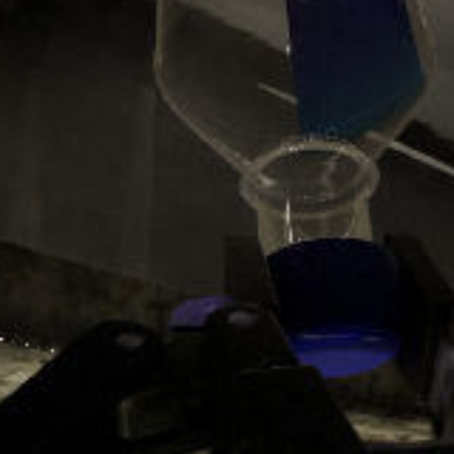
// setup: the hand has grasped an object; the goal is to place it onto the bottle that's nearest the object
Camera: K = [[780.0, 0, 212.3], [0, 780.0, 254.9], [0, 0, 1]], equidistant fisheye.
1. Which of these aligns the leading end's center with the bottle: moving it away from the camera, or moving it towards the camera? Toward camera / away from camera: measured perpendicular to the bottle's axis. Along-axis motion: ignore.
away
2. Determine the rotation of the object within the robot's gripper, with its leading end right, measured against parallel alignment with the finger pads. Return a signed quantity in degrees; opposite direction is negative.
0
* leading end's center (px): (325, 270)
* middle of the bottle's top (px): (317, 264)
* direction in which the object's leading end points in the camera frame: [-0.03, -0.89, 0.45]
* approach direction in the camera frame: [-0.02, -0.89, 0.46]
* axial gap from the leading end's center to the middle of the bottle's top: 4 mm
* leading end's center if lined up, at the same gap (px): (319, 281)
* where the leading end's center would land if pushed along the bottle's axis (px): (323, 252)
